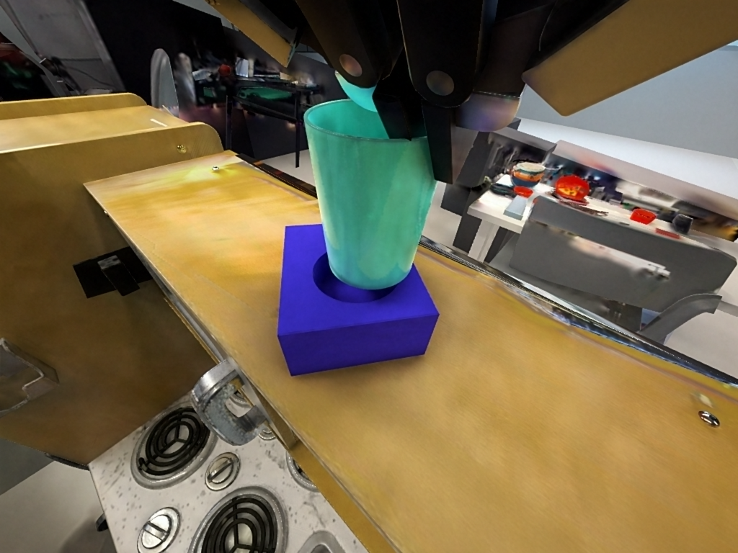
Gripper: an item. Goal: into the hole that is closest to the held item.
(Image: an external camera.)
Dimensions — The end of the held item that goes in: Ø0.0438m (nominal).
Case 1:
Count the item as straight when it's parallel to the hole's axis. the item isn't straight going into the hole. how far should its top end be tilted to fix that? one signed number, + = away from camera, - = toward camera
+2.1°
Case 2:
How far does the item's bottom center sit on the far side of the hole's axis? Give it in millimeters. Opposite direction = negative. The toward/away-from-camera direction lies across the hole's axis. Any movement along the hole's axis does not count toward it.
-1.1
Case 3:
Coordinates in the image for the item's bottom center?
(370, 260)
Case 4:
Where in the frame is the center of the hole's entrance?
(356, 270)
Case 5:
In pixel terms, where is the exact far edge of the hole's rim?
(358, 244)
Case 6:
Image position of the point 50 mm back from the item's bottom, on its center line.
(375, 160)
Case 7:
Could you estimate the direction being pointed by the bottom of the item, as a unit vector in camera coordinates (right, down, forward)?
[-0.03, 0.71, 0.71]
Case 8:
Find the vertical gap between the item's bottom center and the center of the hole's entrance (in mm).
8.0 mm
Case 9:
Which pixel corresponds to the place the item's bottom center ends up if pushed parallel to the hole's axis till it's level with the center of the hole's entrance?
(369, 272)
